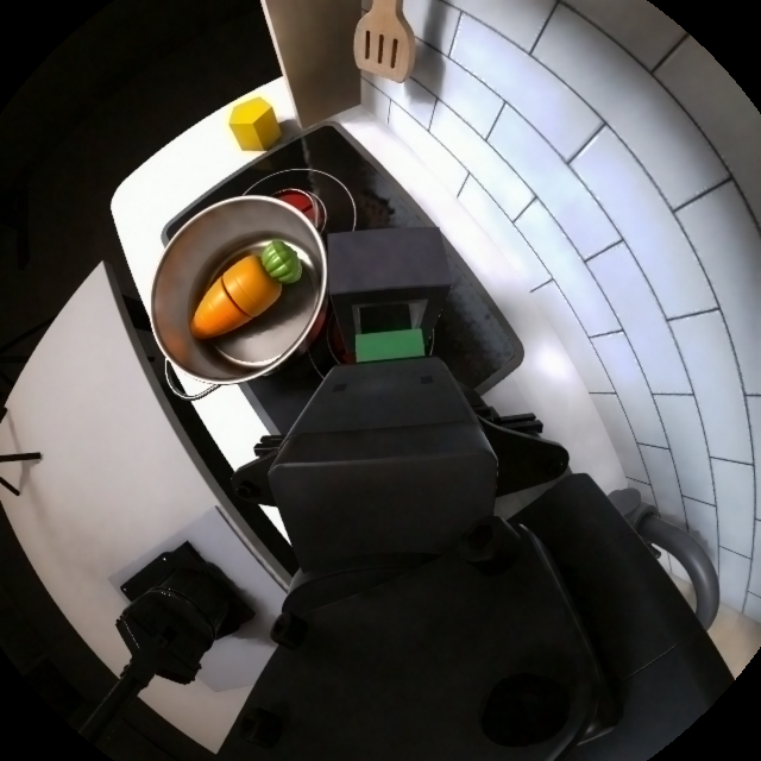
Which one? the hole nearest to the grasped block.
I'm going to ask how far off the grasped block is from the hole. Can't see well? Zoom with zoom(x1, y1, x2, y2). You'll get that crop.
zoom(320, 260, 460, 400)
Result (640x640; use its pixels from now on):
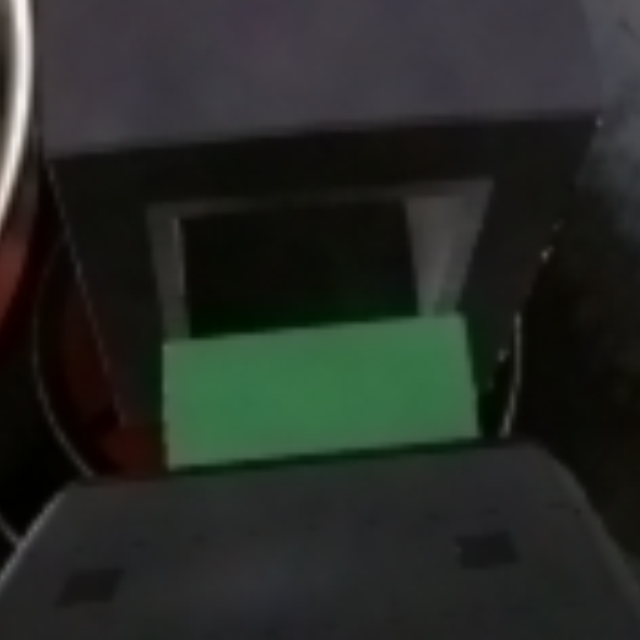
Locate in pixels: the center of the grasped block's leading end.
[325, 422]
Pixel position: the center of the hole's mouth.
[313, 288]
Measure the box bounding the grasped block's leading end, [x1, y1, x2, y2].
[162, 312, 464, 510]
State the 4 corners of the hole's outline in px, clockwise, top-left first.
[171, 218], [465, 195], [425, 344], [191, 364]
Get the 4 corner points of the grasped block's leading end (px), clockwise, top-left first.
[162, 341], [464, 312], [456, 488], [215, 510]
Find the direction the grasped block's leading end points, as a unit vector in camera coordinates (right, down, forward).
[-0.06, -0.92, 0.38]
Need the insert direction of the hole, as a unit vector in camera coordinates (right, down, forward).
[-0.10, -0.97, 0.23]
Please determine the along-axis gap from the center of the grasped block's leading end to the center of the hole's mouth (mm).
16
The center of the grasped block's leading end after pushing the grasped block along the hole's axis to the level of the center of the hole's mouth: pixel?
[308, 270]
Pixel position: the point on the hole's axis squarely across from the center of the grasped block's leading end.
[330, 436]
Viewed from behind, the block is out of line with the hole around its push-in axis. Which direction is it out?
Counterclockwise
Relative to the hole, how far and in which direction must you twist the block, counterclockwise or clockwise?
Twist it 5° clockwise.
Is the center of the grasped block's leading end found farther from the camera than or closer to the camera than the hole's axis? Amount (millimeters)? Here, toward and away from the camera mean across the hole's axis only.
4 mm closer
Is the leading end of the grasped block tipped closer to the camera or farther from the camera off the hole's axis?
farther
